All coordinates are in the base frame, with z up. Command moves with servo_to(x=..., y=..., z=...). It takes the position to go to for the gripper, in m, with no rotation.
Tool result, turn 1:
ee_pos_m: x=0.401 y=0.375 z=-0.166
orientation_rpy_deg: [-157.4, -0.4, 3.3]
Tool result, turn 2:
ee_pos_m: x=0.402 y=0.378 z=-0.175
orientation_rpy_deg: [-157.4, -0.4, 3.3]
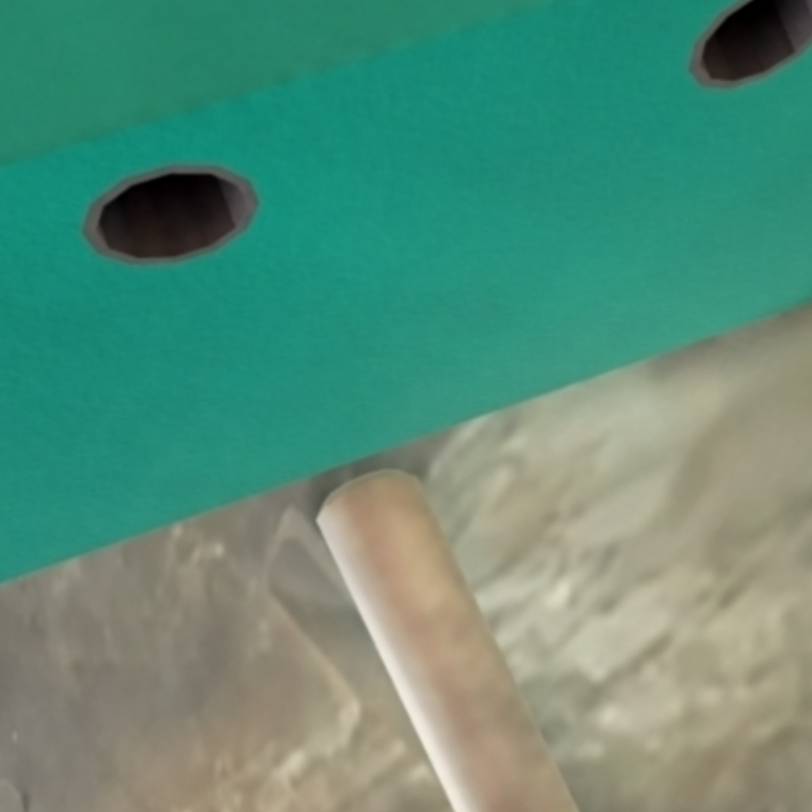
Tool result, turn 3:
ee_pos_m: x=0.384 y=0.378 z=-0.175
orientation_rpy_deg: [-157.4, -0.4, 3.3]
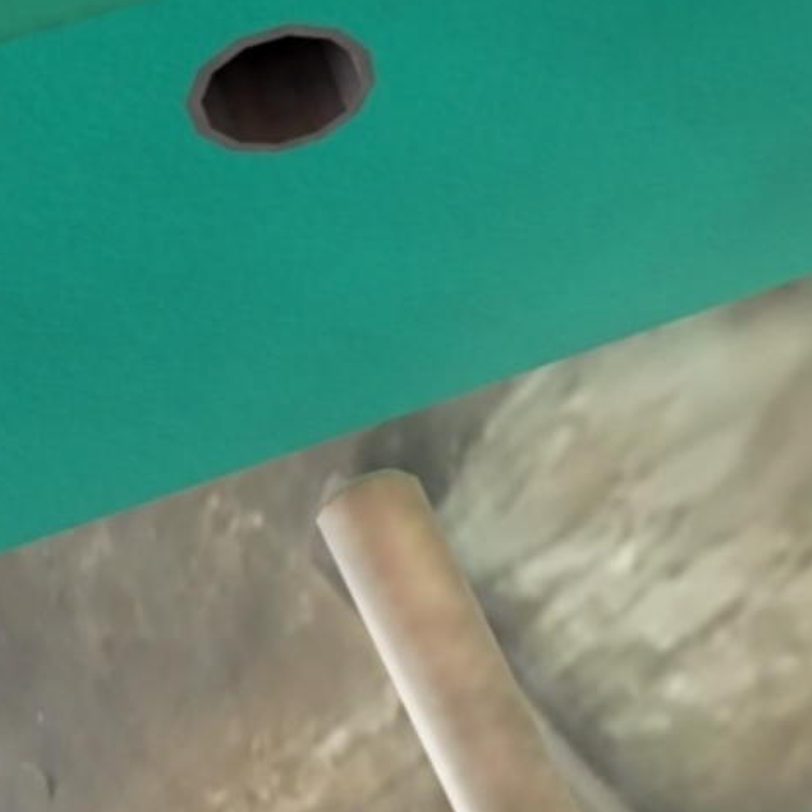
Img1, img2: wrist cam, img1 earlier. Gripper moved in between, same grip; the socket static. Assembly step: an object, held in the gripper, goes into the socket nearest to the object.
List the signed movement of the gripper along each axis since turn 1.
x=-0.017 y=0.003 z=-0.009

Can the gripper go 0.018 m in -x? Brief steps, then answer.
Now at x=0.384 y=0.378 z=-0.175
Move by x=-0.018 y=0.000 z=0.000
x: 0.384 - 0.018 = 0.366
y: 0.378 + 0.000 = 0.378
z: -0.175 + 0.000 = -0.175
Final answer: servo_to(x=0.366, y=0.378, z=-0.175)
